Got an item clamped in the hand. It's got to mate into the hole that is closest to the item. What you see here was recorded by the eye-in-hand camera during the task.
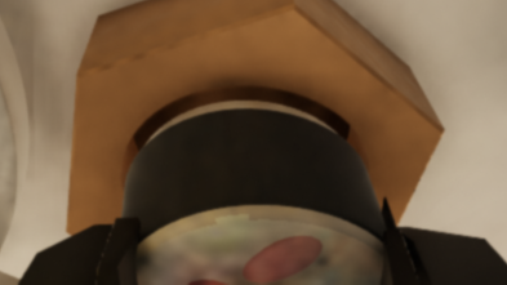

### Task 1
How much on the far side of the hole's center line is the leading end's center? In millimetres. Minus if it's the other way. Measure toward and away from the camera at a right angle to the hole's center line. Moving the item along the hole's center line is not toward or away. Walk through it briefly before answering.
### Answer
Leading end at [243, 177], hole at [244, 186]
Gap along the axis ≈ 1.6 mm
Pushed straight in, it lands at [242, 170]
Its miss has a component of 16.6 px to the near side
Scale that way ≈ 4.99 px/mm
Offset = 16.6 / 4.99 = 3.3 mm
Answer: -3.3

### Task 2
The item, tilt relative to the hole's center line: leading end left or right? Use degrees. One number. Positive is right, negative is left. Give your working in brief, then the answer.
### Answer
Leading end at [243, 177]
10 mm back along its center line: [247, 229]
If it were straight, that would be at [246, 225]
The difference has a component of 0.4 px right
At about 7.41 px/mm, that's 0.4 / 7.41 = 0.1 mm
Its tail end leans asin(0.1 / 10) = 1° that way, so its leading end points left
Answer: -1
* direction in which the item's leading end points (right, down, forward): [-0.02, -0.60, 0.80]
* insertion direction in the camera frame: [-0.01, -0.55, 0.84]
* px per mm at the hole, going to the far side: 4.9
